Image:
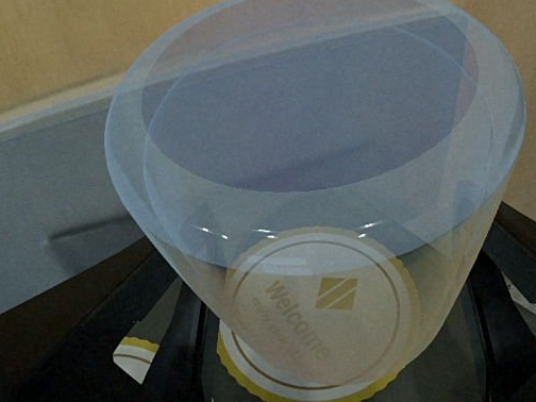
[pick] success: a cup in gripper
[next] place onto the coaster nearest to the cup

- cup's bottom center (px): (338, 274)
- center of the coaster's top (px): (313, 308)
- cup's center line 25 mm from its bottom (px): (332, 236)
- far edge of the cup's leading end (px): (319, 187)
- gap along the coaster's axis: 27.3 mm
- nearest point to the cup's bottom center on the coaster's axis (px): (303, 275)
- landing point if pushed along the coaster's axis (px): (342, 307)
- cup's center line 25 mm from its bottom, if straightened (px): (333, 228)

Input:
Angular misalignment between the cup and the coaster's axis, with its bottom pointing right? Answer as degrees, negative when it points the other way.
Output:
2

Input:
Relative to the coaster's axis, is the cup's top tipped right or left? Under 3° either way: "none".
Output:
none

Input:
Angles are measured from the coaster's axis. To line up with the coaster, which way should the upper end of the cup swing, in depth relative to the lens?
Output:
Away from the lens

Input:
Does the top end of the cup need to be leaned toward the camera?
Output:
No

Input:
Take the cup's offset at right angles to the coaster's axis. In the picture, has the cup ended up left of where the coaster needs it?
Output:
No

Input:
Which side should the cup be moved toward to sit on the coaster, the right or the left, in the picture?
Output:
left
